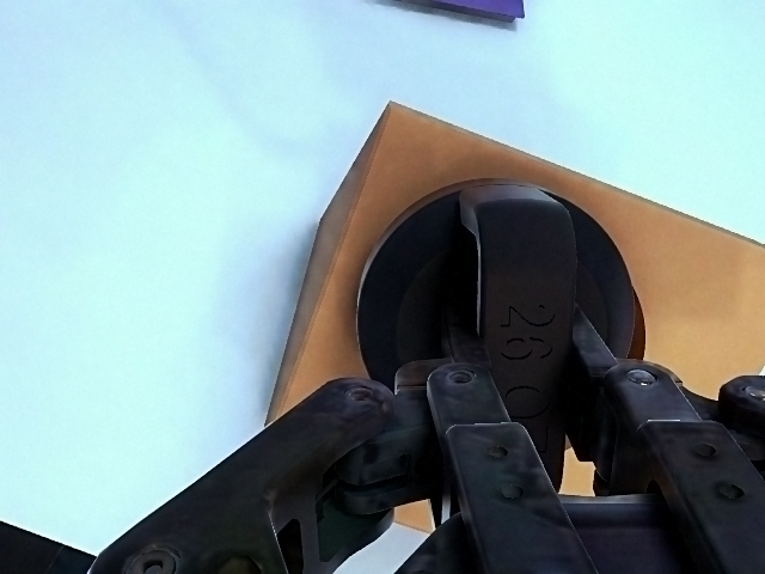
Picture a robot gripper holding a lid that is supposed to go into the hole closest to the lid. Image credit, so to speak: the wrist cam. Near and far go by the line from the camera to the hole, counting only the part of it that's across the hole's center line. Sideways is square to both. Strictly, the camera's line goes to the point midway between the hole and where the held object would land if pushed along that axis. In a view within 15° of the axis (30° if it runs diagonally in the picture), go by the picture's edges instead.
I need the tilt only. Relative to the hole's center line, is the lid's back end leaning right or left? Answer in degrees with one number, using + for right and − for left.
2.0

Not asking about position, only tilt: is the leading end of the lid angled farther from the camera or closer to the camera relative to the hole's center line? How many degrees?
1.7° farther

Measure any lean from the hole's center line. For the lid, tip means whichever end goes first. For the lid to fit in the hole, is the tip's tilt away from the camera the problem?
Yes

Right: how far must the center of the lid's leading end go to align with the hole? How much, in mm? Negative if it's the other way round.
3.6

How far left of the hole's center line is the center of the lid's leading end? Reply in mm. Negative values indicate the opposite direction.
3.6

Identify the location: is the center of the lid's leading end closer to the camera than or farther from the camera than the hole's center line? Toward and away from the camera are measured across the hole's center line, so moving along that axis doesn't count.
Closer

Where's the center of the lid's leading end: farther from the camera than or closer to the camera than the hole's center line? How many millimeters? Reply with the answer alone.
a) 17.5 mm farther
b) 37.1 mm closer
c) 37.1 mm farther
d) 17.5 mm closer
d

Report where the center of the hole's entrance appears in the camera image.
(518, 349)

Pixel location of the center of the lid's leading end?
(487, 308)

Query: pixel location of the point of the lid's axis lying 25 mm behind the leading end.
(502, 336)

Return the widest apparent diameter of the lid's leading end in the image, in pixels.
262

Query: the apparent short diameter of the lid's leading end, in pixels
247

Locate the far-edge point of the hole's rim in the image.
(561, 451)

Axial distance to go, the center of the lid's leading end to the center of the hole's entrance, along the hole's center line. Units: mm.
4.5 mm

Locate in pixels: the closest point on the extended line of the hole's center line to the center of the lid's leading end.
(520, 355)

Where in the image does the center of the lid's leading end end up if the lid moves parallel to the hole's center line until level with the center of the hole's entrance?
(485, 303)

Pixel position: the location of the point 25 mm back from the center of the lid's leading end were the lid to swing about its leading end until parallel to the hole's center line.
(499, 339)
